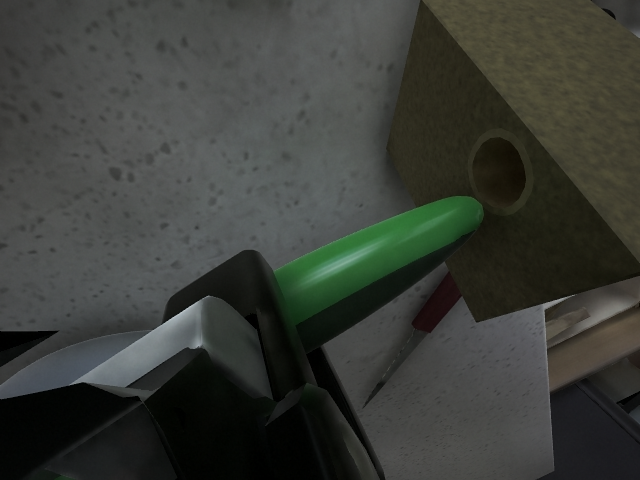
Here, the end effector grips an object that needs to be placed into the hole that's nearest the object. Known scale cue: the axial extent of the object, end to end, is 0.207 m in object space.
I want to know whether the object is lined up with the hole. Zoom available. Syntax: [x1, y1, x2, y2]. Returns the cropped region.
[210, 90, 590, 470]
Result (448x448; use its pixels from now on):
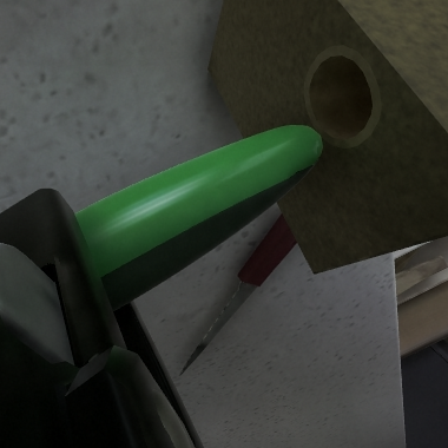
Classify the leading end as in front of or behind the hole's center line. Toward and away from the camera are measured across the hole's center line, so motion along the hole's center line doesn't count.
behind
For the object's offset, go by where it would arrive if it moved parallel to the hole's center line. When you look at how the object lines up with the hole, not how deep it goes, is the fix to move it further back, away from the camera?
No
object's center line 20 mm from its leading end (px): (233, 183)
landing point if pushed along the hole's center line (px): (330, 131)
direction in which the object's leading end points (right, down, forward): [0.87, -0.49, 0.07]
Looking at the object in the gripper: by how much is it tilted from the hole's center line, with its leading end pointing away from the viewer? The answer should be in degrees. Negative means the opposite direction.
0
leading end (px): (315, 135)
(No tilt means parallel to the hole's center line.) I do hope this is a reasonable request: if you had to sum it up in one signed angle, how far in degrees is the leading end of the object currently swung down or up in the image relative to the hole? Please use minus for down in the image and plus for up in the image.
+13°
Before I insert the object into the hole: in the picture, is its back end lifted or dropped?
Dropped
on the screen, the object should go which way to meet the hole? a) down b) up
b
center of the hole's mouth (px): (337, 99)
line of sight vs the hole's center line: 52°
